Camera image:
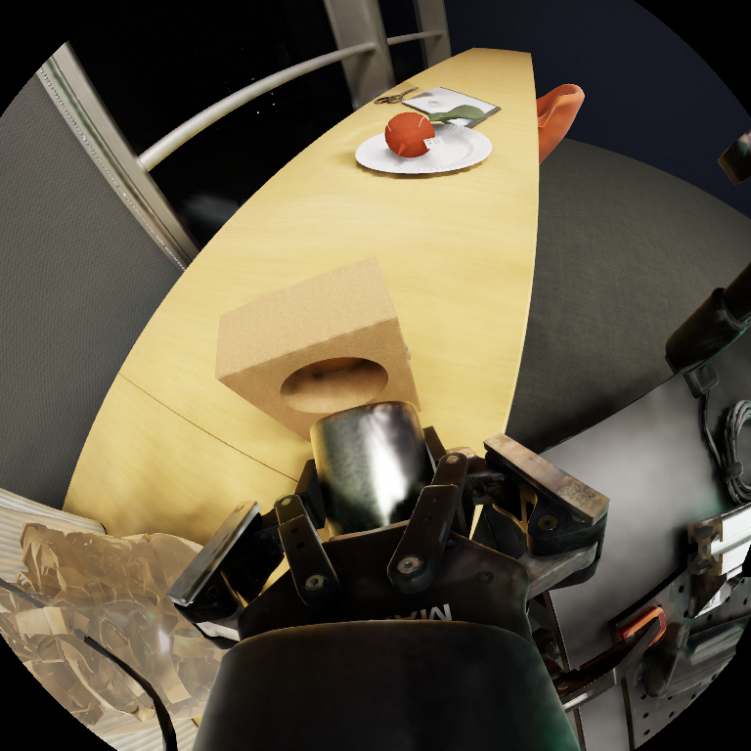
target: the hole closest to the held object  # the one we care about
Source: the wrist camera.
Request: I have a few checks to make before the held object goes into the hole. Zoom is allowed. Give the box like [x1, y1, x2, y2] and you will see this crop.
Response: [190, 270, 500, 580]
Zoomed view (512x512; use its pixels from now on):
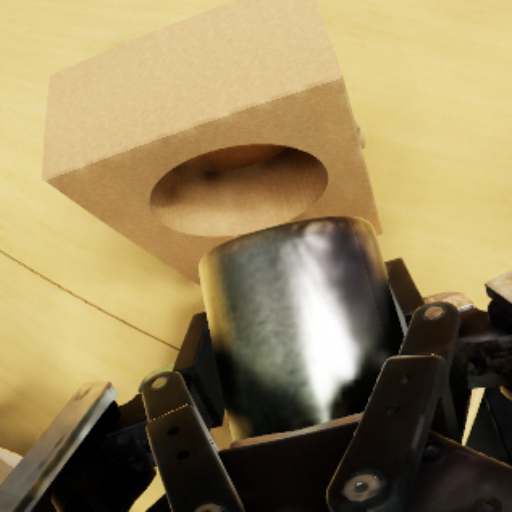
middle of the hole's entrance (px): (240, 196)
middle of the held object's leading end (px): (285, 242)
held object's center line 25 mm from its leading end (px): (303, 318)
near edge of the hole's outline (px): (227, 147)
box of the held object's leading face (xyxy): [199, 213, 369, 265]
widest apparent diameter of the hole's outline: 181 px
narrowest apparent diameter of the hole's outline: 88 px
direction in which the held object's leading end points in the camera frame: [-0.23, -0.92, 0.31]
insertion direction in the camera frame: [-0.22, -0.85, 0.48]
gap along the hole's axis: 17.7 mm
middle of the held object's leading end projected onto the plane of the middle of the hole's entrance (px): (274, 194)
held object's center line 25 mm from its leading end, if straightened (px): (302, 316)
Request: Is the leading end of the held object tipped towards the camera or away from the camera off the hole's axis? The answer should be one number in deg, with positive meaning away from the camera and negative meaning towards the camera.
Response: -11
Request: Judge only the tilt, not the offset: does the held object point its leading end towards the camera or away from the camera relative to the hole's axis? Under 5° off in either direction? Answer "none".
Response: towards
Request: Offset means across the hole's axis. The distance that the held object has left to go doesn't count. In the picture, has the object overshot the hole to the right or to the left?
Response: It has overshot to the right.
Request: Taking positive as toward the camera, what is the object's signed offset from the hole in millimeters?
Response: -2.9 mm
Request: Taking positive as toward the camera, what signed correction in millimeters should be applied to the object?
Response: +2.9 mm
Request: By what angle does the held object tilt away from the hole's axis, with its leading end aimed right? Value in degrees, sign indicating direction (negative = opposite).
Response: -1
